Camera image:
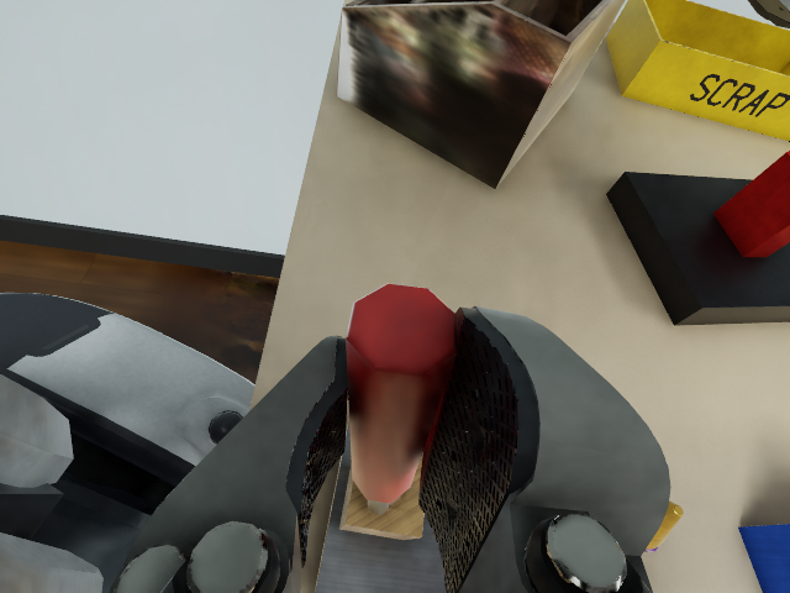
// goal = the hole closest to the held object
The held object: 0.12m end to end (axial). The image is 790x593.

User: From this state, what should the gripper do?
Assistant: Swing the held object's back end 7° right and 7° down in the image, pivoting on its leading end. Move the held object 4.8 mm right and 5.3 mm up in the image. Then push it straight in.
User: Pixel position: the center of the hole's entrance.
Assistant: (389, 488)
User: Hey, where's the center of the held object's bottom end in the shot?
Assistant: (378, 502)
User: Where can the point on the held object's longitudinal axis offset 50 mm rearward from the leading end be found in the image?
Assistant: (384, 461)
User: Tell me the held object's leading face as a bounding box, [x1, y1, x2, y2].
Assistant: [367, 491, 389, 514]
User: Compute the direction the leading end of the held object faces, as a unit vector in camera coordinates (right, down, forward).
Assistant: [-0.07, 0.63, 0.77]
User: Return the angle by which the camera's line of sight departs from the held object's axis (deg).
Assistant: 13°
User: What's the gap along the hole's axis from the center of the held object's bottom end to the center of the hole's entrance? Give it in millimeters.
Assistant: Can't tell exactly when looking along the axis: probably 0 to 17 mm. A look from the side would help.
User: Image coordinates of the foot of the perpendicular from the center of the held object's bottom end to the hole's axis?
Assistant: (390, 488)
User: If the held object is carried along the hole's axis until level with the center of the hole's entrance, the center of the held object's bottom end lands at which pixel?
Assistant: (377, 503)
